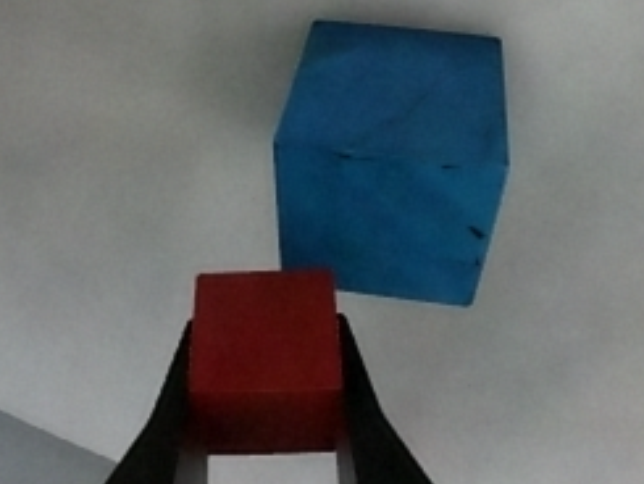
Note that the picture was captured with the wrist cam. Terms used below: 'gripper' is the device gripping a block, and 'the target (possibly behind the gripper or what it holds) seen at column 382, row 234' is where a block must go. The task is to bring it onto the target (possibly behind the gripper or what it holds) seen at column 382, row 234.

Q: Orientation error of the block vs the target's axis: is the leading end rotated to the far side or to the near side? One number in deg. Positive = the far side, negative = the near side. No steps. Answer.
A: +2.1
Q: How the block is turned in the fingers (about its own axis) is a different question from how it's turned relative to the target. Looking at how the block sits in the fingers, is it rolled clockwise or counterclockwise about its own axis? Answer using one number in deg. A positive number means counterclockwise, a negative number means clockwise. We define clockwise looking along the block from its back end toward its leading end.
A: -0.5
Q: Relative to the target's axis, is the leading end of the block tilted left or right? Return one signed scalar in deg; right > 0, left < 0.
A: -13.7
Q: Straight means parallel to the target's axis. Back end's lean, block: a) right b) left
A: a
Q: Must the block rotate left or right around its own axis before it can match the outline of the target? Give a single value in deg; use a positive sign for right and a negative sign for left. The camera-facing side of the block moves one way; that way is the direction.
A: -0.4
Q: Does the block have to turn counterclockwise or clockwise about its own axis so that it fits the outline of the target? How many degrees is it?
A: 0.4° counterclockwise
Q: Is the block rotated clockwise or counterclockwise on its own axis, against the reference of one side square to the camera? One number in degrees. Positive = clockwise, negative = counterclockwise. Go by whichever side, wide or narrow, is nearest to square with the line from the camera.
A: -1.9
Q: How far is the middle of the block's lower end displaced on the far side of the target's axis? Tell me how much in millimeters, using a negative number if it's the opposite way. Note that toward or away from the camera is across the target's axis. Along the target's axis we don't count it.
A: +11.0
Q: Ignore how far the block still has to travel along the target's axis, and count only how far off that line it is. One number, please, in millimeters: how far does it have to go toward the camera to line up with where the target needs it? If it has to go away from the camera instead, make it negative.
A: +11.0 mm
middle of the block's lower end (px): [267, 310]
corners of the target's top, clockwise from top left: [270, 139], [511, 167], [473, 310], [279, 284]
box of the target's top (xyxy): [270, 139, 511, 310]
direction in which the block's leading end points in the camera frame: [0.00, -0.68, 0.73]
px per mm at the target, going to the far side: 2.9
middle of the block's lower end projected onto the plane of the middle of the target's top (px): [285, 244]
